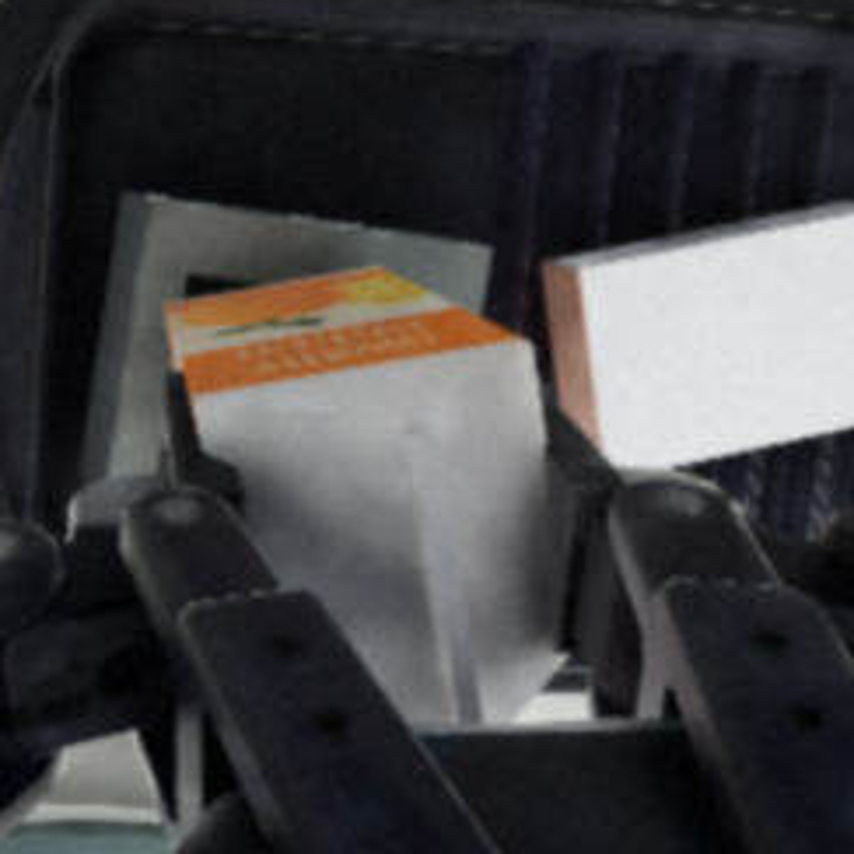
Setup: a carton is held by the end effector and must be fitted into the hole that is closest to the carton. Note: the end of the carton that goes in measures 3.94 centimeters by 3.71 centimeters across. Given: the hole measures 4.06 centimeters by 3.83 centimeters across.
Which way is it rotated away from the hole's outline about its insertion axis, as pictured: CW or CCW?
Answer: CCW
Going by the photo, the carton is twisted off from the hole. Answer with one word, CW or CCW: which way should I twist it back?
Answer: CW
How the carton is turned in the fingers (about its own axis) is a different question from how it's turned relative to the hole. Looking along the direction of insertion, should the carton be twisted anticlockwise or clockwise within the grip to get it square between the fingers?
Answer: clockwise
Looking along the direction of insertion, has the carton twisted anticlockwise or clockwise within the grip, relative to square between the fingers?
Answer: anticlockwise
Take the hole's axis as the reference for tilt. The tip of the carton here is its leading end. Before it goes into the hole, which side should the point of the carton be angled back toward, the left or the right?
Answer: It should be angled back toward the left.
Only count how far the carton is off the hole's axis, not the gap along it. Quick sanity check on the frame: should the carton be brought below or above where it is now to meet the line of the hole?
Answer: Below
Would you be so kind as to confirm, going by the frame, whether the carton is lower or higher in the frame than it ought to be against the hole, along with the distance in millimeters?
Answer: Higher, 2.4 mm
